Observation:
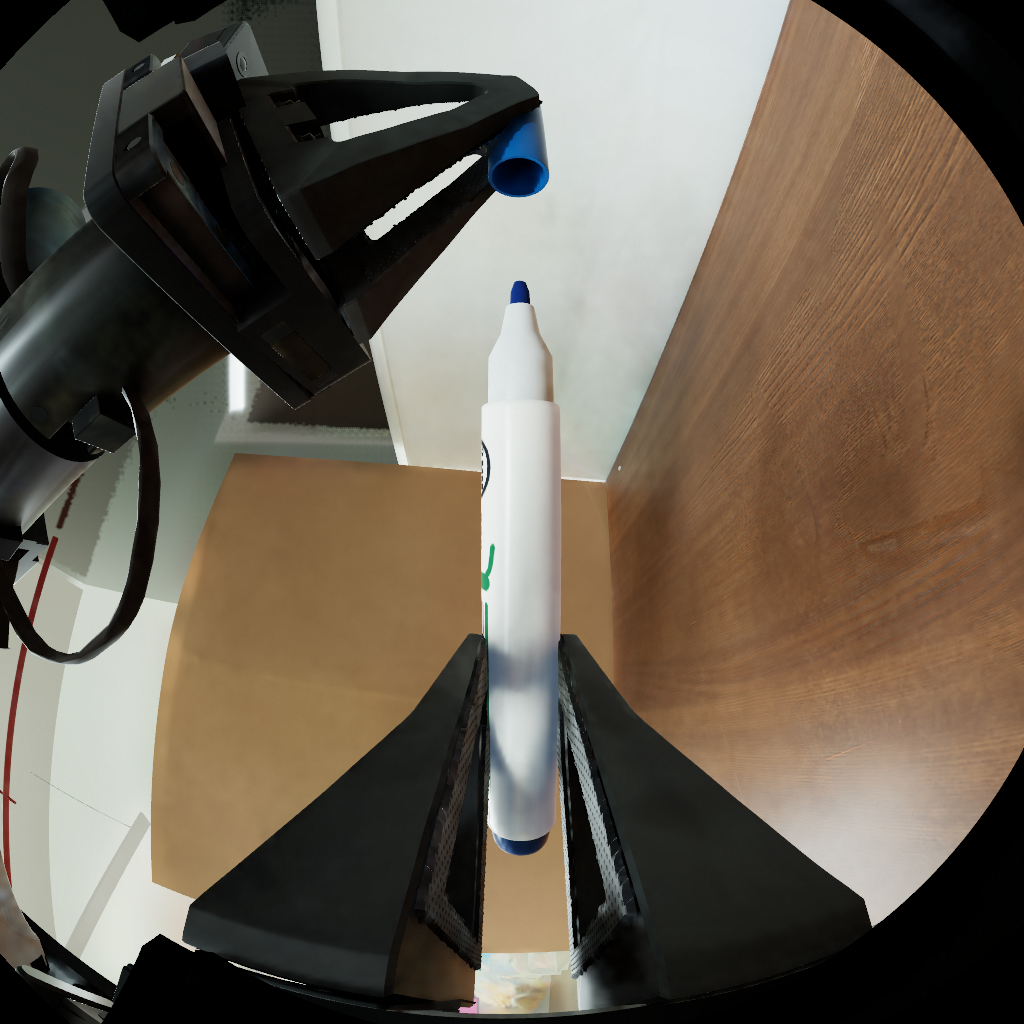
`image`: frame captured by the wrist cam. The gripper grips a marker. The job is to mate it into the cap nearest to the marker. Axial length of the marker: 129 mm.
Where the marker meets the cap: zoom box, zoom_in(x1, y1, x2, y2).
zoom_in(300, 160, 620, 480)
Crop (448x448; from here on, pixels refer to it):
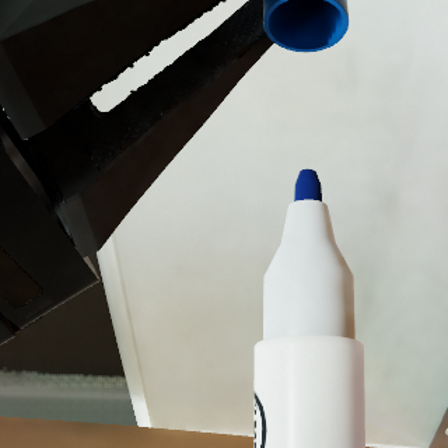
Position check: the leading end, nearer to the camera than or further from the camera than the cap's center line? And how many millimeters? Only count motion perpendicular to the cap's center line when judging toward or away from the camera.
Nearer, 1.6 mm
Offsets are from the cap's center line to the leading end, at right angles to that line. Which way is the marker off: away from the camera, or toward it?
toward
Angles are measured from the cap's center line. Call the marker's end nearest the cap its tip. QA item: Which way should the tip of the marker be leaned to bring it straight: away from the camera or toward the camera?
The tip should be leaned 11° away from the camera.
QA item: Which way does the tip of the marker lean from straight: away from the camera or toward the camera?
The tip leans 11° toward the camera.
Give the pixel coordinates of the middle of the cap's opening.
(306, 24)
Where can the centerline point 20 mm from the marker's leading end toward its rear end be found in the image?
(308, 293)
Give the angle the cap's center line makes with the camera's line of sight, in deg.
41°
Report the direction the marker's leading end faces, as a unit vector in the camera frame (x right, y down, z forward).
[0.00, -1.00, -0.05]
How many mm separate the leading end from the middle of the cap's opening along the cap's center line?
35.8 mm
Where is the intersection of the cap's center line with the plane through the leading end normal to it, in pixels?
(310, 174)
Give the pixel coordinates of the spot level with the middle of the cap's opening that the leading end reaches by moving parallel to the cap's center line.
(304, 17)
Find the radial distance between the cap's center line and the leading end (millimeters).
1.7 mm
